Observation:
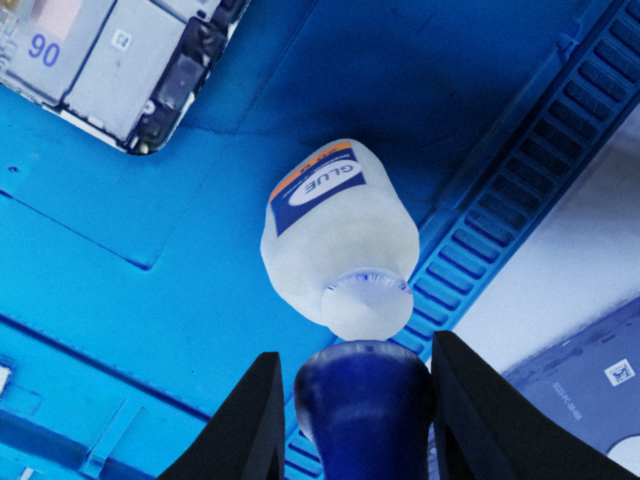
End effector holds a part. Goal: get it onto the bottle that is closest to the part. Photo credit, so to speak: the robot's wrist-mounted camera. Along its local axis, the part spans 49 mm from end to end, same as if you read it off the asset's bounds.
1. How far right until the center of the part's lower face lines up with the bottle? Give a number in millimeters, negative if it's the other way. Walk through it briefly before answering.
Leading end at (361, 386), bottle at (366, 307)
Gap along the axis ≈ 21.4 mm
Pushed straight on, it lands at (348, 321)
Its miss has a component of 20.8 px left
Scale that way ≈ 5.22 px/mm
Offset = 20.8 / 5.22 = 4.0 mm
Final answer: 4.0
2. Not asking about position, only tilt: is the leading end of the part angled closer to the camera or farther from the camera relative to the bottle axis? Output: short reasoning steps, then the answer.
If it were straight, the part would be seen about 35° from end-on
It's seen about 46° from end-on
Its back end leans 46 - 35 = 11° farther from the camera, so its leading end points closer to the camera
Final answer: closer
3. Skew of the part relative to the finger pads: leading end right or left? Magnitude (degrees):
left, 3°
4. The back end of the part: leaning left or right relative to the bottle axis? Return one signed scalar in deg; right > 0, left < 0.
-2
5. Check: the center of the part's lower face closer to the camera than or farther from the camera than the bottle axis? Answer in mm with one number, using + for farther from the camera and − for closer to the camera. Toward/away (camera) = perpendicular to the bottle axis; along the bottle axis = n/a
2.3
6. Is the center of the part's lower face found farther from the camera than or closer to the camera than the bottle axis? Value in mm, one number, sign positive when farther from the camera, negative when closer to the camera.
2.3
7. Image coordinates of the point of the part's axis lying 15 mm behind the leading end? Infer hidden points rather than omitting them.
(373, 460)
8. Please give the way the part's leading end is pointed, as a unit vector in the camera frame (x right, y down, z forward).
[-0.06, -0.55, 0.83]
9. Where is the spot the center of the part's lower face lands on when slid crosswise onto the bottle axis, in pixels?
(382, 369)
